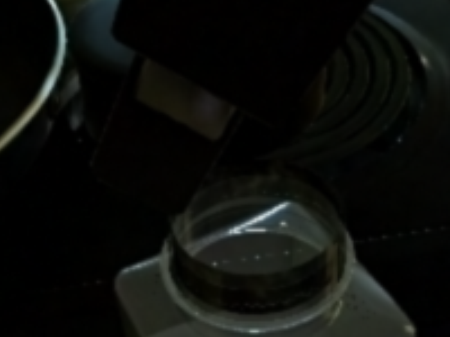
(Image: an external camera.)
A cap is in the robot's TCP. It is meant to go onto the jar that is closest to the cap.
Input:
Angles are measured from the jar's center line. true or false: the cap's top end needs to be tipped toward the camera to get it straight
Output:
true
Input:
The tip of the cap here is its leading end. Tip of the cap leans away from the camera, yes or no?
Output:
No
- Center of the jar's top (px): [255, 213]
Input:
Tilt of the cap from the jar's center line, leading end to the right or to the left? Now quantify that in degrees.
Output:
1 degree right
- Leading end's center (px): [203, 101]
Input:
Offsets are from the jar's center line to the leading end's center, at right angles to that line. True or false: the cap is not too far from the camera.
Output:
True
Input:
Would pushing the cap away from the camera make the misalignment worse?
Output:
No
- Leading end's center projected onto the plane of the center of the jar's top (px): [213, 220]
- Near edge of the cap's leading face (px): [204, 170]
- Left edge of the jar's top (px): [165, 219]
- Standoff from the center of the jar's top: 35.5 mm
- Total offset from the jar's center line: 11.5 mm
